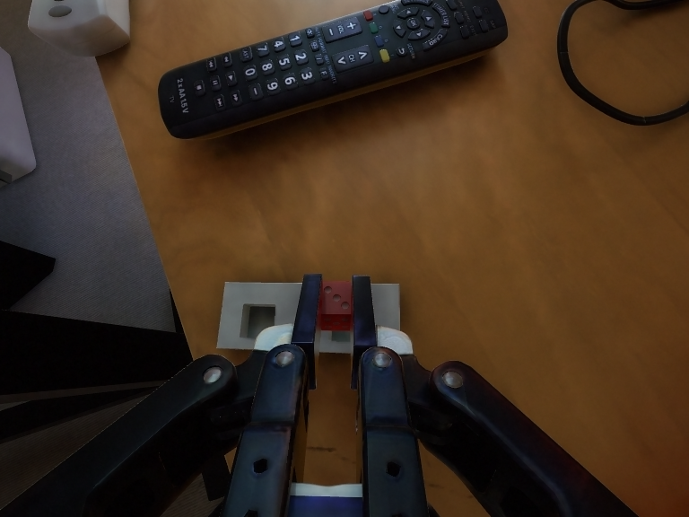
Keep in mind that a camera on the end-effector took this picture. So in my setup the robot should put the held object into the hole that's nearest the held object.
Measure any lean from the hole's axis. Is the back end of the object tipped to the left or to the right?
right
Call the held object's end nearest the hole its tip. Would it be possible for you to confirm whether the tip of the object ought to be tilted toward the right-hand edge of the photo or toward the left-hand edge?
It ought to be tilted toward the right-hand edge.
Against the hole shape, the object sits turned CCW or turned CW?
CCW
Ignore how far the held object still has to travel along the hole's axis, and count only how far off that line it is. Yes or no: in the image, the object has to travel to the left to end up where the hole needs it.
No
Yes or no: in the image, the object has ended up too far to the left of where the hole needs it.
Yes
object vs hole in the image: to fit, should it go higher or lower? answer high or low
low
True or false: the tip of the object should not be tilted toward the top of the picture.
False
